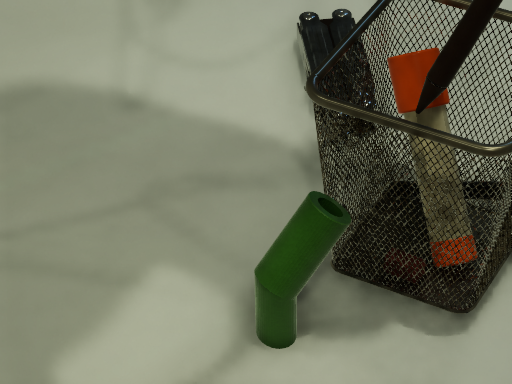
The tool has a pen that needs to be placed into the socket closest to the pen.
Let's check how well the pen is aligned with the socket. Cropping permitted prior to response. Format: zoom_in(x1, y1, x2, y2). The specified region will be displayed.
zoom_in(262, 30, 512, 280)
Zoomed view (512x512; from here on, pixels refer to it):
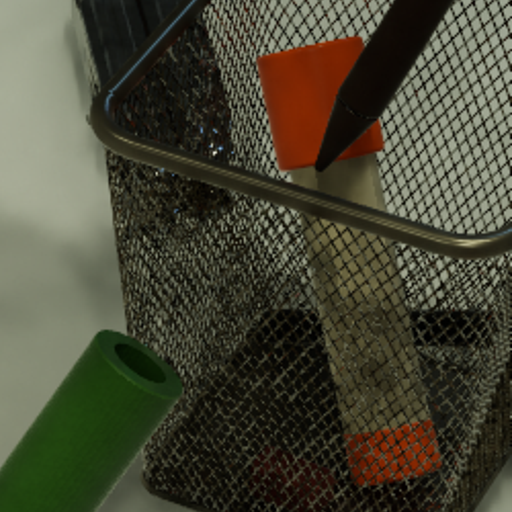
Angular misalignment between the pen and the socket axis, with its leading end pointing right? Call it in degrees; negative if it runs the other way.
4
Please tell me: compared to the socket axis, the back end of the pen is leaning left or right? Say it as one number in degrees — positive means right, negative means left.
-4
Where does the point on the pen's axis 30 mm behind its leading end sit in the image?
[392, 51]
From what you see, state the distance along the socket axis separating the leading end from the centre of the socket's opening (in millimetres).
56.0 mm
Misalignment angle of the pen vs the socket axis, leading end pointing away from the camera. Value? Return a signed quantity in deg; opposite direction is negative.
5
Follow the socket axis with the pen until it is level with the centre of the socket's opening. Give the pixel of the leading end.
[166, 376]
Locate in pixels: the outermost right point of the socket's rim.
[165, 381]
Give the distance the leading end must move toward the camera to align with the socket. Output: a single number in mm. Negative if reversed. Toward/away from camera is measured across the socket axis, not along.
3.0
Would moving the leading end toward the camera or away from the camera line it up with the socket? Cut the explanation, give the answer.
toward
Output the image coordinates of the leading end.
[318, 169]
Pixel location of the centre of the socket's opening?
[140, 363]
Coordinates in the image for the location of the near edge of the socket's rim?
[133, 371]
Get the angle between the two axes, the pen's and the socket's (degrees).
6 degrees
